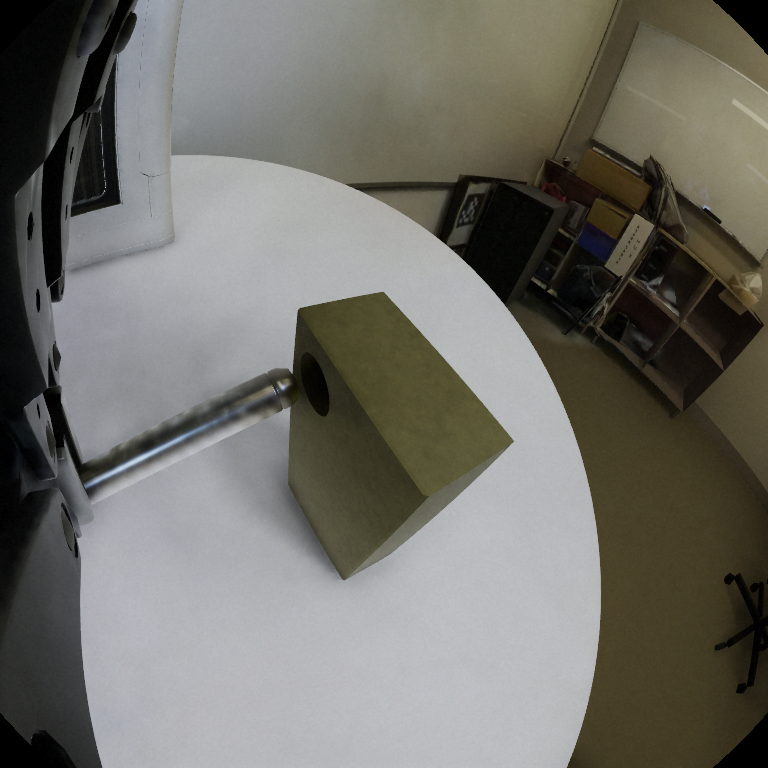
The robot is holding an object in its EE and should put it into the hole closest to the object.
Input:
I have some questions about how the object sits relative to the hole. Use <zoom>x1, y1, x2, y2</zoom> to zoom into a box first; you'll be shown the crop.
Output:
<zoom>120, 290, 340, 510</zoom>
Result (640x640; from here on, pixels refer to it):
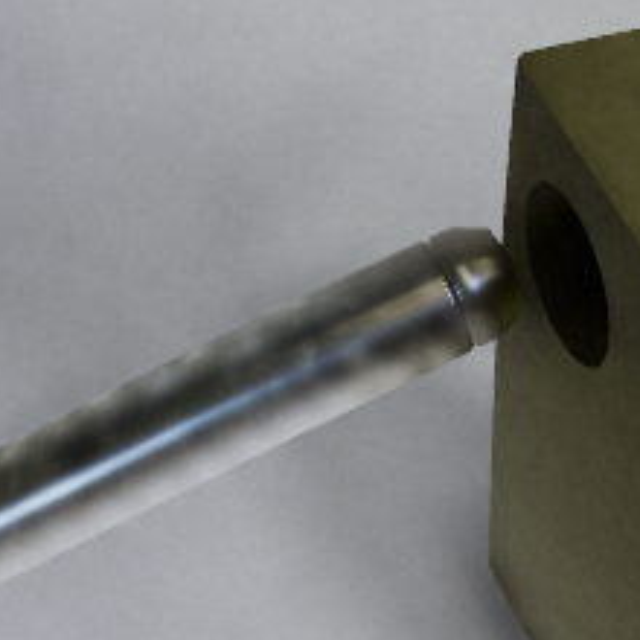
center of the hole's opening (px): (564, 276)
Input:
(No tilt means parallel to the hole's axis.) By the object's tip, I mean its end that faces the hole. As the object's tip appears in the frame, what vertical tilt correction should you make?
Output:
Tip tilted down
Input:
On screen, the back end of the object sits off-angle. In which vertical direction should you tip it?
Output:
Up
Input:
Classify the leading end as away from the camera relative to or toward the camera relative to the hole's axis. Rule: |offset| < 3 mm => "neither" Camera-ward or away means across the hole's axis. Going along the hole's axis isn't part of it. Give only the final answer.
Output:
away
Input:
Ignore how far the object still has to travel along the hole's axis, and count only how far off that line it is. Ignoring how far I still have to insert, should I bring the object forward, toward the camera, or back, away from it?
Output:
I should bring it forward.
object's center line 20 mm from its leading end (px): (311, 352)
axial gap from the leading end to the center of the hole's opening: 0.3 mm
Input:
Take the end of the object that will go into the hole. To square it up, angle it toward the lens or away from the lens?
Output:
Away from the lens
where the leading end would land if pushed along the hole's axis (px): (518, 264)
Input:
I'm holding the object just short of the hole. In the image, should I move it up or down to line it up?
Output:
down
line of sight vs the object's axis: 80°
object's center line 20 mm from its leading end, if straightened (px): (304, 333)
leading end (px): (515, 265)
